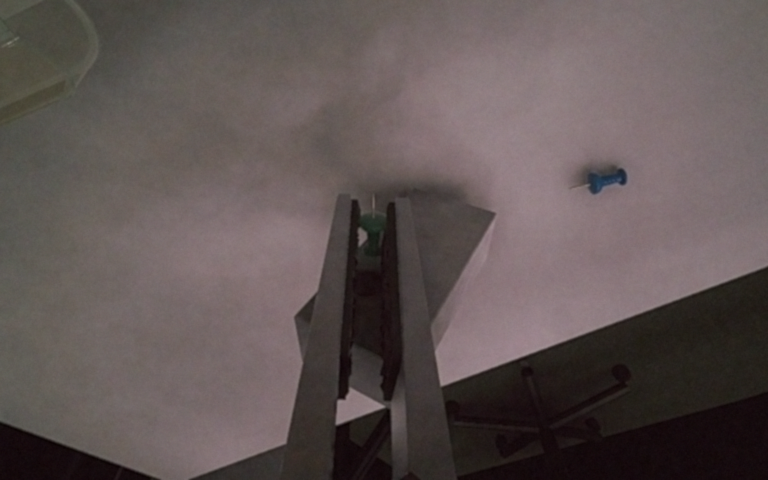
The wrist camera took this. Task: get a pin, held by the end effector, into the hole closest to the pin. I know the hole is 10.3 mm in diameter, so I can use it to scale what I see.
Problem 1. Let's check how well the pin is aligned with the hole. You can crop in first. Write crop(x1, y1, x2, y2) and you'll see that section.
crop(300, 150, 470, 320)
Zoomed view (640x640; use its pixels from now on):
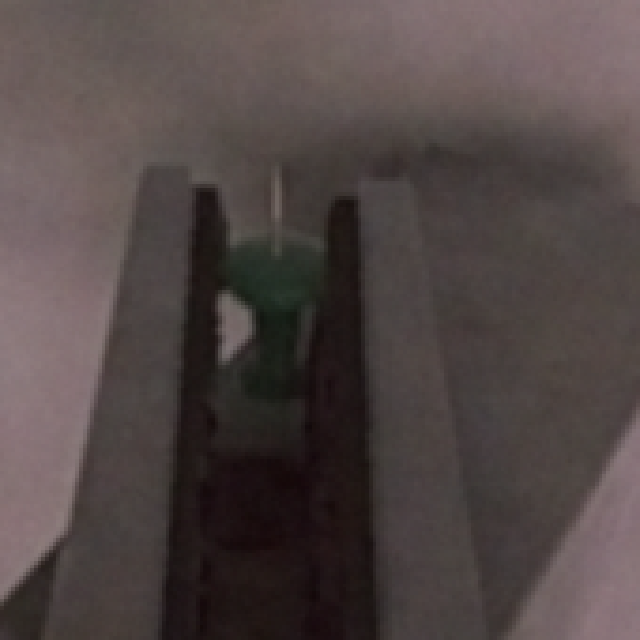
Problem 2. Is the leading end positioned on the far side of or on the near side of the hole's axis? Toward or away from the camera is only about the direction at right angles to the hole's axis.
Far side
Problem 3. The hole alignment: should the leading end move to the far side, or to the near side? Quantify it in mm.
Near side, 9.4 mm
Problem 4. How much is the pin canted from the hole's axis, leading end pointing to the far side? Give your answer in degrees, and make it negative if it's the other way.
-1
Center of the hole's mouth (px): (250, 497)
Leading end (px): (276, 378)
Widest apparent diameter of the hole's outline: 125 px
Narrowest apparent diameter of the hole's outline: 90 px
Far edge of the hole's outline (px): (250, 453)
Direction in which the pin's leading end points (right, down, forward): [-0.02, 0.78, 0.63]
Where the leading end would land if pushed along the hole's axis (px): (276, 419)
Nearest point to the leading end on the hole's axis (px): (249, 456)
